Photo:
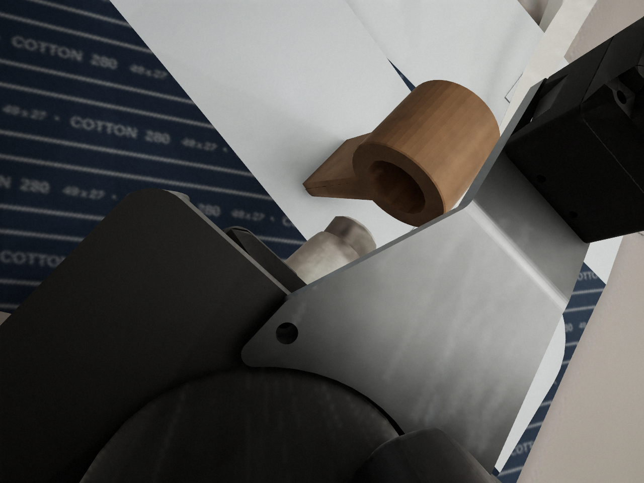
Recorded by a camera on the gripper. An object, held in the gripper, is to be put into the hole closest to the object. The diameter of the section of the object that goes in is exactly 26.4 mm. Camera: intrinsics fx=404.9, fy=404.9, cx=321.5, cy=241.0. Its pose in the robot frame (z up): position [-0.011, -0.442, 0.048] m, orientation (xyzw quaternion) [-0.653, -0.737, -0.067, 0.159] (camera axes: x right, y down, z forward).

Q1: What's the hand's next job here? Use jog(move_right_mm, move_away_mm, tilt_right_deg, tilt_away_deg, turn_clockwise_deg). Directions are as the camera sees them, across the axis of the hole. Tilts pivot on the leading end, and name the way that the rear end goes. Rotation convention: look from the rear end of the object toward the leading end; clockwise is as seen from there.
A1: jog(-0.3, -15.2, -2, 3, 0)
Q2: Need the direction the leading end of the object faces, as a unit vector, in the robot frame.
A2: [-0.81, 0.59, -0.06]
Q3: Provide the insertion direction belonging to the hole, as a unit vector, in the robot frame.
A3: [-0.80, 0.60, 0.00]
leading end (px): (357, 232)
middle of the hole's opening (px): (395, 188)
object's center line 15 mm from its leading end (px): (335, 257)
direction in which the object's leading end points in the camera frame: [0.61, -0.71, 0.36]
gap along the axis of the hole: 19 mm
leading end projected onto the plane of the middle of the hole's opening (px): (383, 201)
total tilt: 3.8°
